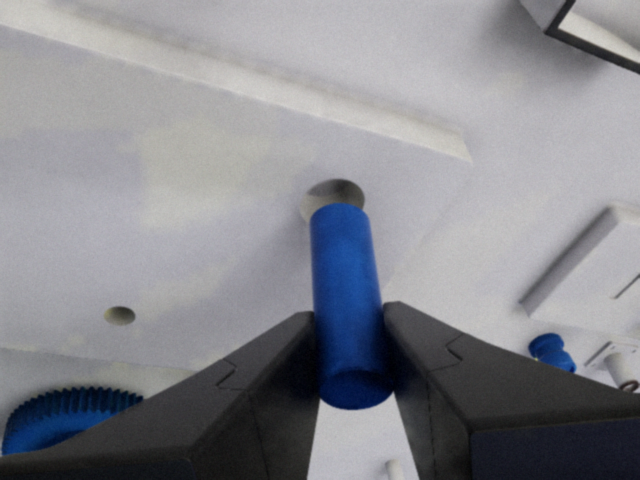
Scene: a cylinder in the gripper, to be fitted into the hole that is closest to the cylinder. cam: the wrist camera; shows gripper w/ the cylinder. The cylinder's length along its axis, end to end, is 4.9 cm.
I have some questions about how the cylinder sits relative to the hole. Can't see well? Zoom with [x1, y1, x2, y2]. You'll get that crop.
[150, 130, 470, 450]
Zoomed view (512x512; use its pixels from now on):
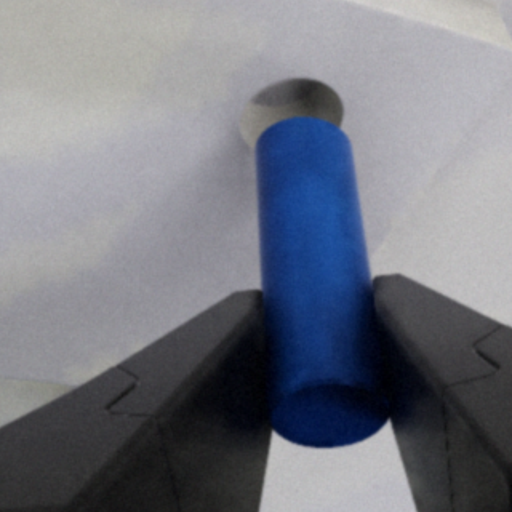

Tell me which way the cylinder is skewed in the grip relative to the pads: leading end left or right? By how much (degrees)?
Left, 1 deg

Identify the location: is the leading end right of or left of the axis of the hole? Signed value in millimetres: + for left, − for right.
-0.6

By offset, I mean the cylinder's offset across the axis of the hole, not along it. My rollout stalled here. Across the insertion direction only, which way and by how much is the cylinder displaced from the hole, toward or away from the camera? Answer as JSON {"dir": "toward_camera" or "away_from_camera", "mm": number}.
{"dir": "toward_camera", "mm": 1.8}

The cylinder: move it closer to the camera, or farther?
Farther

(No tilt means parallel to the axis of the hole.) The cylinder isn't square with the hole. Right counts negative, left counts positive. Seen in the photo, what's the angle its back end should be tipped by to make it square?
-6°

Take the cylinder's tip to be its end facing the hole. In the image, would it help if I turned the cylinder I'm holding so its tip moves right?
No

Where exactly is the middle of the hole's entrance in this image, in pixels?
(291, 119)

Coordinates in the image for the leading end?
(303, 150)

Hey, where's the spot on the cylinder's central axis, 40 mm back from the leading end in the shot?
(322, 358)

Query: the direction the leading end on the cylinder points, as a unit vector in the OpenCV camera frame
[-0.04, -0.70, 0.71]

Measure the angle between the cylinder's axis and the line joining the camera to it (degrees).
44 deg

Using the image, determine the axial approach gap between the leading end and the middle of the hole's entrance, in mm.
9.8 mm

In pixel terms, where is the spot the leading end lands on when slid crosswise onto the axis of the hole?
(301, 159)

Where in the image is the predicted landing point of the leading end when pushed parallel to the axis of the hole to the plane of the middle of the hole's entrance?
(293, 110)
